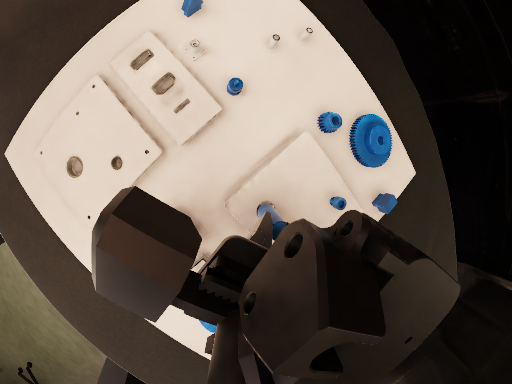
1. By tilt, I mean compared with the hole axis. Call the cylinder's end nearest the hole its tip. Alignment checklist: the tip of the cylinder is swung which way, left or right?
right
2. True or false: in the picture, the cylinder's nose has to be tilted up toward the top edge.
False
